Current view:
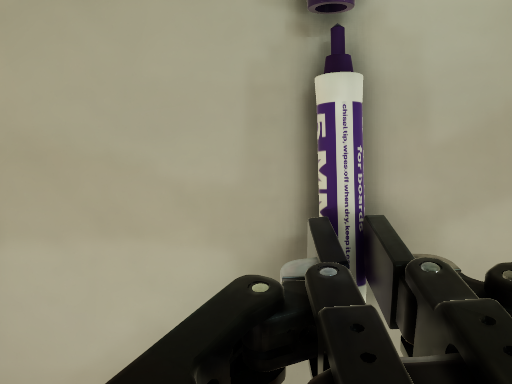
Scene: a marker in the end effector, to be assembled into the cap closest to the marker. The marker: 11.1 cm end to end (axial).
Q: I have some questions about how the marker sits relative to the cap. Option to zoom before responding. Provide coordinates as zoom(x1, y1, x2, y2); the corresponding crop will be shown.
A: zoom(260, 0, 390, 130)
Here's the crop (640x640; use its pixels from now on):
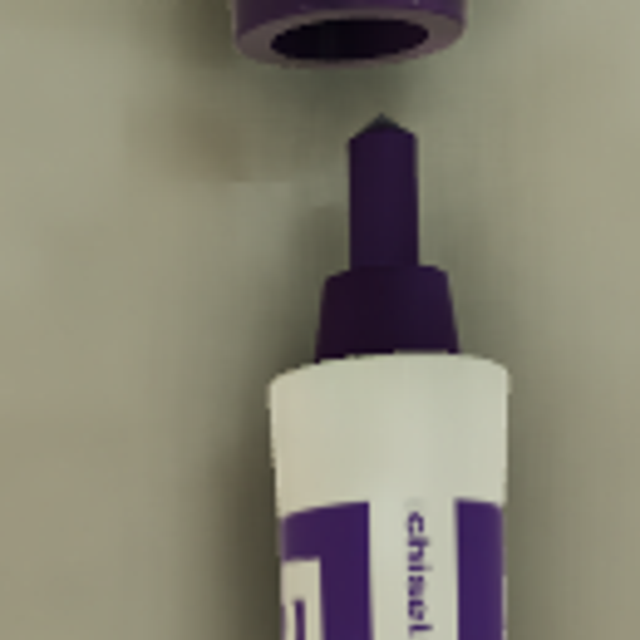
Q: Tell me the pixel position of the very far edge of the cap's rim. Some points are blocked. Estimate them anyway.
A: (349, 61)
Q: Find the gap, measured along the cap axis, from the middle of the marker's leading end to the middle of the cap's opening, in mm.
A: 5
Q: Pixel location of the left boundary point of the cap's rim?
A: (270, 45)
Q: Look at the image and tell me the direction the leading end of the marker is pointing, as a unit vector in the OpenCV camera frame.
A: [-0.03, -1.00, -0.02]
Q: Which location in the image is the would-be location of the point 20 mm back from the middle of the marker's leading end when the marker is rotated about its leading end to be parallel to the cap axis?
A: (382, 394)
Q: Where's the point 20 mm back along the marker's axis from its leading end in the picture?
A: (387, 391)
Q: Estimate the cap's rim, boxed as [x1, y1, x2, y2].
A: [269, 17, 428, 61]
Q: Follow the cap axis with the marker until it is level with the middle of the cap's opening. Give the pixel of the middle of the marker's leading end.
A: (380, 43)
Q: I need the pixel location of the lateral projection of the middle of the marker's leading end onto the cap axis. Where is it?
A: (349, 110)
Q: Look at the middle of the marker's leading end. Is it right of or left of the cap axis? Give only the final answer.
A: Right
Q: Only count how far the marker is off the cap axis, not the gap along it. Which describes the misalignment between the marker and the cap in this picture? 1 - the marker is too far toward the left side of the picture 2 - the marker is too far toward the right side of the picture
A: 2
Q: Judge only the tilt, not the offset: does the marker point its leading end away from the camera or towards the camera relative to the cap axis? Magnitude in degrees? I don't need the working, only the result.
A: 4° away
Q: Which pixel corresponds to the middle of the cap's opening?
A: (349, 40)
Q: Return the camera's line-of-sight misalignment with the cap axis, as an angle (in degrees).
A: 75
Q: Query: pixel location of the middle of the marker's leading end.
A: (381, 113)
